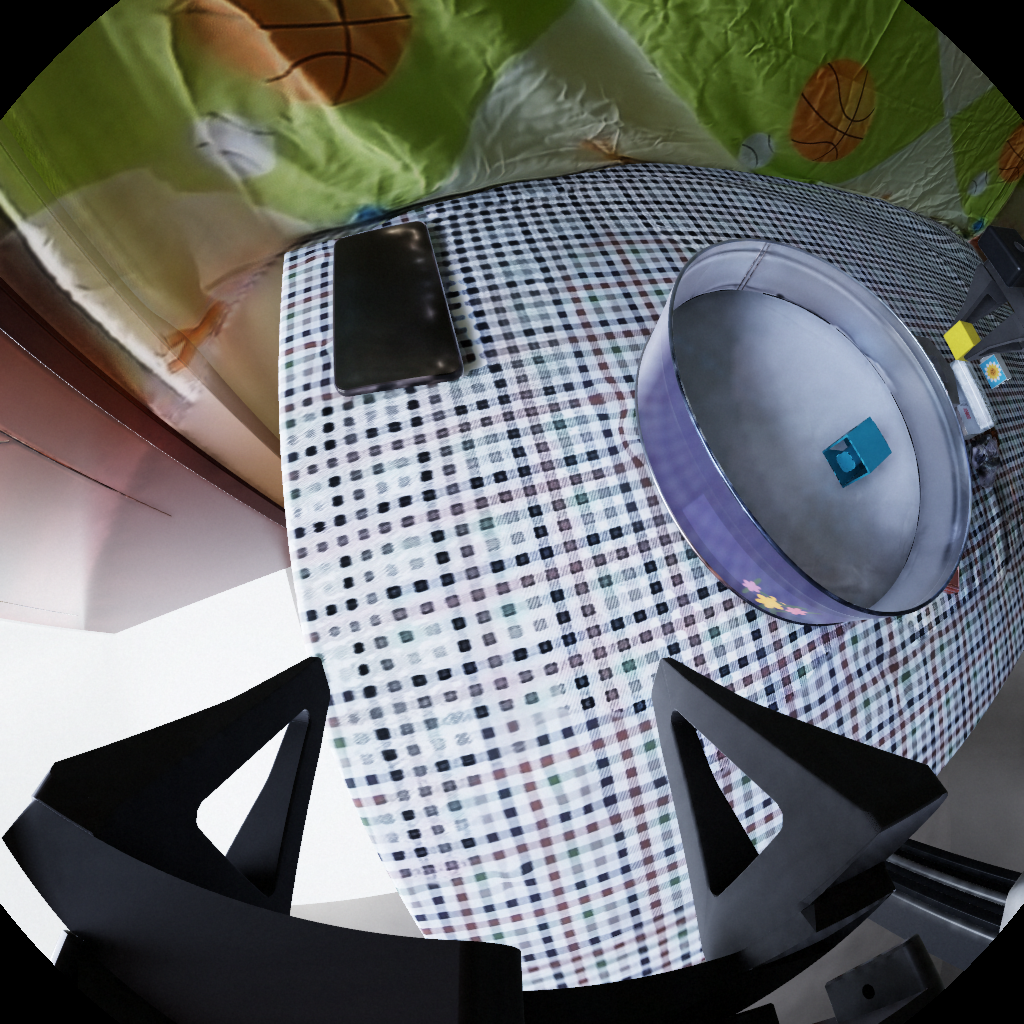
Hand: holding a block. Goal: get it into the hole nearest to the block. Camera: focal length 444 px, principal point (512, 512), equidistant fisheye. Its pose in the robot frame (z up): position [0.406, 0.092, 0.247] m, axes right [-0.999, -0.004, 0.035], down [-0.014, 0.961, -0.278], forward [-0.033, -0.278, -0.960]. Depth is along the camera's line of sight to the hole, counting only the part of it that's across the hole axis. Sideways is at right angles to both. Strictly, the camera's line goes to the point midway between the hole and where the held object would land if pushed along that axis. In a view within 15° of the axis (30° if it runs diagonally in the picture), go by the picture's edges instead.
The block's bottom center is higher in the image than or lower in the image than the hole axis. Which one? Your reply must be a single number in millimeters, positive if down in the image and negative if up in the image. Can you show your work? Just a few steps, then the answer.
Bottom at (955, 348), hole at (935, 368)
Gap along the axis ≈ 32.7 mm
Pushed straight in, it lands at (934, 365)
Its miss has a component of 3.0 px up in the image
Scale that way ≈ 1.02 px/mm
Offset = 3.0 / 1.02 = 2.9 mm
Answer: -2.9

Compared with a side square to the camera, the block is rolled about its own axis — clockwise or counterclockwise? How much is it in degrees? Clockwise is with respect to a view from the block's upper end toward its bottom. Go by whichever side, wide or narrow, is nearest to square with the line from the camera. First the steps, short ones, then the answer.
Across its bottom, its midline runs from (949, 336) to (961, 361)
Square to the camera, that would run from (947, 336) to (963, 361)
So it's rolled about 20° clockwise
Answer: 20° clockwise

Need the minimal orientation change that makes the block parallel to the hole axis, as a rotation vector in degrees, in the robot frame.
[0, -3, 0]

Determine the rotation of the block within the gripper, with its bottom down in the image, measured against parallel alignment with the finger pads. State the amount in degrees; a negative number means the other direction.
0

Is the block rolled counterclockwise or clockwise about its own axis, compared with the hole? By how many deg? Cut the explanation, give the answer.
0°

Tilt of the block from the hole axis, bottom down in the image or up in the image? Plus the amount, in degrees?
1° down

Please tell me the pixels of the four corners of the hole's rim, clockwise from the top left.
(922, 353), (935, 356), (948, 382), (935, 381)

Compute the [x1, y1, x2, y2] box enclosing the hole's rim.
[922, 353, 948, 382]

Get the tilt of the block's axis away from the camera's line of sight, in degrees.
66

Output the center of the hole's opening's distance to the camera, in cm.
51.2 cm

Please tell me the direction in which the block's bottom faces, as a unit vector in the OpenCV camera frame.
[0.02, 0.27, 0.96]

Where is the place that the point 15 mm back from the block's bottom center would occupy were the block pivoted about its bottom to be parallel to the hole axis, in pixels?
(965, 340)

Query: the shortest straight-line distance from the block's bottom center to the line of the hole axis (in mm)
3.2
